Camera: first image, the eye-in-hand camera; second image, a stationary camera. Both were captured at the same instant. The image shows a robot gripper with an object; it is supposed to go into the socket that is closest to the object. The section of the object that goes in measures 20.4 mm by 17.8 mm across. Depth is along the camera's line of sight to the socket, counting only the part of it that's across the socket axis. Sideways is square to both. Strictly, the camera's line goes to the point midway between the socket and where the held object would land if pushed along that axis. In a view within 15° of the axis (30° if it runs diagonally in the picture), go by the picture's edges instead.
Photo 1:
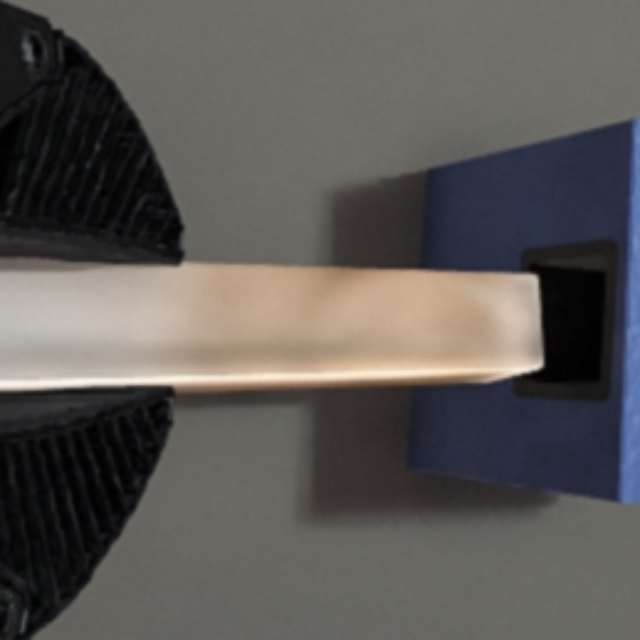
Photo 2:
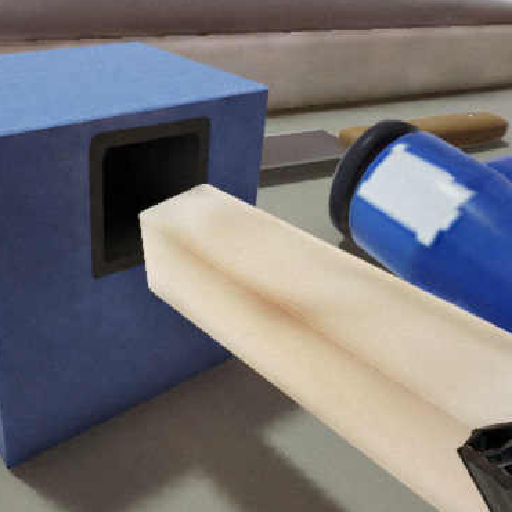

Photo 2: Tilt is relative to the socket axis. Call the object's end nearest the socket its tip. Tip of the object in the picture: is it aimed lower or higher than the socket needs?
lower
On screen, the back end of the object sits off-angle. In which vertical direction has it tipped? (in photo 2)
Up
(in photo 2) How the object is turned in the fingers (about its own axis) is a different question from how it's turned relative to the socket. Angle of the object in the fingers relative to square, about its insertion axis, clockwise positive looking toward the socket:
-10°
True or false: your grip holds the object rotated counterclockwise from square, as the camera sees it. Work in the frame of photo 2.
True
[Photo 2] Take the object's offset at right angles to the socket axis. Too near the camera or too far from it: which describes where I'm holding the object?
Too far from it.
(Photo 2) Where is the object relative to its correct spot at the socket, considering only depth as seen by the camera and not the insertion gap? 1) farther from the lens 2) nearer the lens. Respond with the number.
1
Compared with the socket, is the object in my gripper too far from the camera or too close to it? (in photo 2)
It's too far from the camera.
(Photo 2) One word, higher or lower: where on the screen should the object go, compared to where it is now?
higher
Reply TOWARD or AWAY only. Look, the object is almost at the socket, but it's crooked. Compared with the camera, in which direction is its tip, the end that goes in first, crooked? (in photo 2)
TOWARD
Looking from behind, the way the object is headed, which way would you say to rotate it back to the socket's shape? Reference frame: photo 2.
Clockwise.
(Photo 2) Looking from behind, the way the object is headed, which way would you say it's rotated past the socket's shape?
Counterclockwise.
